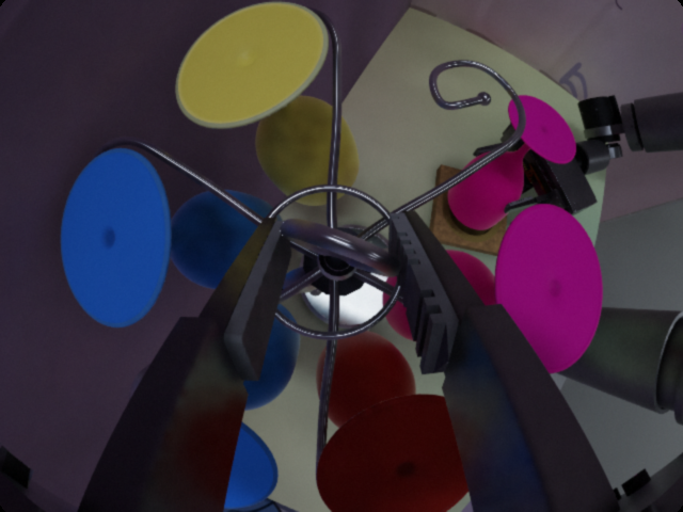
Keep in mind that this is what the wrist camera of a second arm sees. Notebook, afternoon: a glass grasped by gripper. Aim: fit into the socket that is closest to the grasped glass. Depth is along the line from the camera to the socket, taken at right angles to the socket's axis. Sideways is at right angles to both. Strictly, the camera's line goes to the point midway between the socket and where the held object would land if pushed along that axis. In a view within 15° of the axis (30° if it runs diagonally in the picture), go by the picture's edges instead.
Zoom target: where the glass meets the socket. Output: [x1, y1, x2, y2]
[420, 80, 610, 270]
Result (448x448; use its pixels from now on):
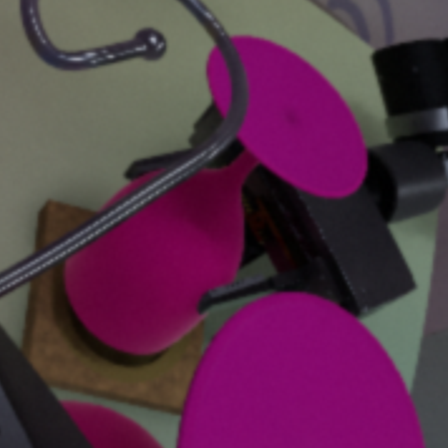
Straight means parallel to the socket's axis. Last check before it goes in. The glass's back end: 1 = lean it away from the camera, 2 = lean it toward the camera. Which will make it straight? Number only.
2
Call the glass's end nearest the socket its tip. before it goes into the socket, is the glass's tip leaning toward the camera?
yes
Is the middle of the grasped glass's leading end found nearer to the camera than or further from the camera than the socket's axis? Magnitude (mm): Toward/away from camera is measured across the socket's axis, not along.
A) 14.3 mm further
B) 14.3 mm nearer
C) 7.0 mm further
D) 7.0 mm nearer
B
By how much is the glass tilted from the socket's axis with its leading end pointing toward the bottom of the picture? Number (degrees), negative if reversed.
6.9
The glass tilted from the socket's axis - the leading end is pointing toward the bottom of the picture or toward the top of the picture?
down
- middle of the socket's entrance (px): (125, 302)
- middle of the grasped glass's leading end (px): (129, 287)
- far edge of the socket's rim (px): (170, 274)
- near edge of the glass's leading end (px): (78, 318)
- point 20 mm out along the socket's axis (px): (138, 294)
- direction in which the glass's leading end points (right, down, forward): [0.00, 0.24, 0.97]
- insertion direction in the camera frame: [0.03, 0.09, 1.00]
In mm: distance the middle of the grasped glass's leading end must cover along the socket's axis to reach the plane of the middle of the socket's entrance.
Unclear from this far: probably 3 to 49 mm. A closer look would help.
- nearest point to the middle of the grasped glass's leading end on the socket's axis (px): (152, 286)
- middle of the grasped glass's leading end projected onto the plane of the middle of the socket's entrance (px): (103, 304)
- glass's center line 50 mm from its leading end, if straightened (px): (168, 261)
